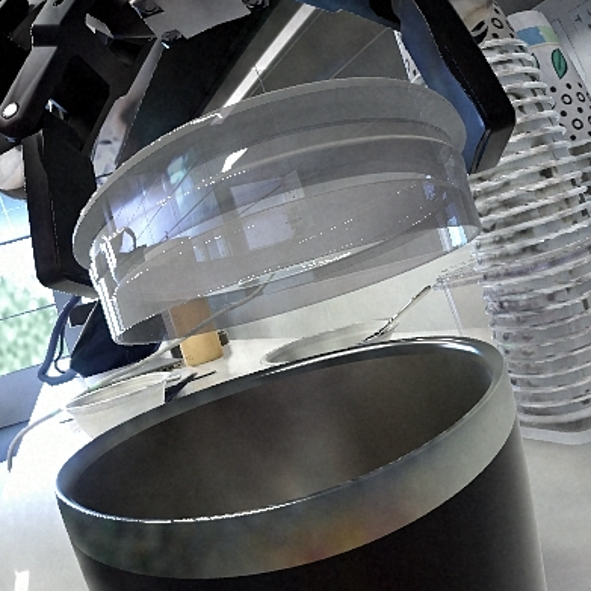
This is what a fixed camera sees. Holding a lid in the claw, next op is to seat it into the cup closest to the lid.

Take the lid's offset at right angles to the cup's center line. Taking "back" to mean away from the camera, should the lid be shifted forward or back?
forward

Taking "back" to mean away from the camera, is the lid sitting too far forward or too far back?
too far back

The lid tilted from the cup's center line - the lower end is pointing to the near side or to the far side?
Near side

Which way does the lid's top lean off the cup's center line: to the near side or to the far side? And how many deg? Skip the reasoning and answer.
8 degrees to the far side
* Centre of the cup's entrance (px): (274, 406)
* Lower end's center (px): (299, 295)
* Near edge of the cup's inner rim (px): (276, 502)
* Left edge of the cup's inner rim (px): (79, 453)
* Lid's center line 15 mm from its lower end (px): (276, 221)
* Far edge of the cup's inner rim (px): (272, 368)
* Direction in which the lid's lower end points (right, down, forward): [0.26, 0.95, -0.16]
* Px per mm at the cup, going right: 5.8
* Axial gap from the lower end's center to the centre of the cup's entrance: 16.8 mm
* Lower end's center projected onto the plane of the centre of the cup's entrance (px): (323, 379)
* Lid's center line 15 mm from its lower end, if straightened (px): (276, 219)
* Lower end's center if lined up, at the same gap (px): (246, 313)
